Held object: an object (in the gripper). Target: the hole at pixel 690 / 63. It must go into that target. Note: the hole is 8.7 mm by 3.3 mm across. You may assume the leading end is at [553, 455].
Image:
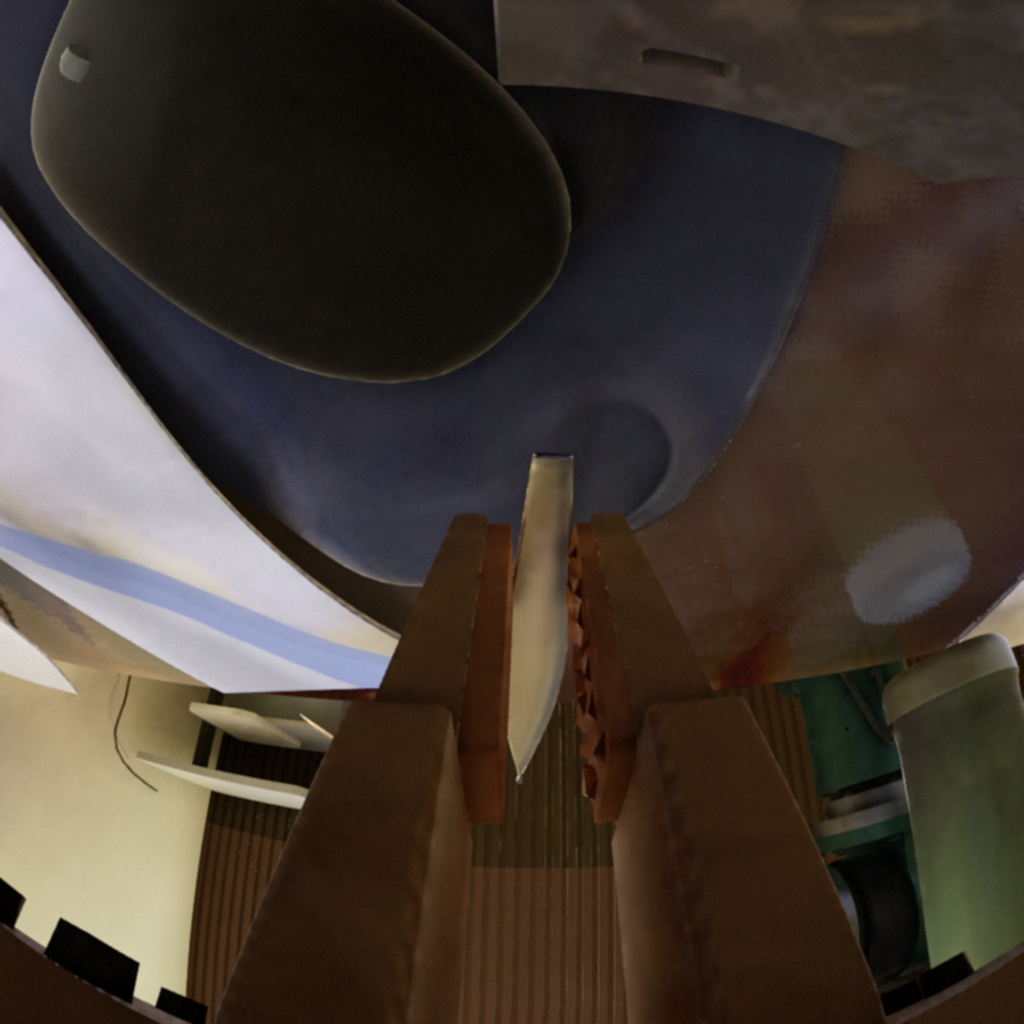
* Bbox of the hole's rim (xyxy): [636, 46, 743, 79]
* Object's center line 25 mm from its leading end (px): [537, 620]
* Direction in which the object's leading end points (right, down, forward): [0.05, -0.86, -0.51]
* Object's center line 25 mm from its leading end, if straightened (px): [542, 636]
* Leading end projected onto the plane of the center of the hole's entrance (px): [564, 98]
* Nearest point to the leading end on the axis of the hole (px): [667, 499]
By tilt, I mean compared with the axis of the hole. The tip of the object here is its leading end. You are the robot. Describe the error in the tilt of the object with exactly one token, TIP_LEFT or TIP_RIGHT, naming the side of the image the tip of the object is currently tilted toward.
TIP_RIGHT
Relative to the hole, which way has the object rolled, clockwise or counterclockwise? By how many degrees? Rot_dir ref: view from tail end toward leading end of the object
1° counterclockwise
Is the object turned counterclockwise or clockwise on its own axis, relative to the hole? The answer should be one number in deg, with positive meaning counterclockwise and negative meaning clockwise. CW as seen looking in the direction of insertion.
1
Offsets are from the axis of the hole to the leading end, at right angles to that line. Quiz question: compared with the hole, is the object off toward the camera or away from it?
Away from it
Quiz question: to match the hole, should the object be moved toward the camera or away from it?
Toward it
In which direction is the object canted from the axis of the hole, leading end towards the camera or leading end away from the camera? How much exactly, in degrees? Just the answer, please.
7° towards
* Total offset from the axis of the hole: 15.9 mm
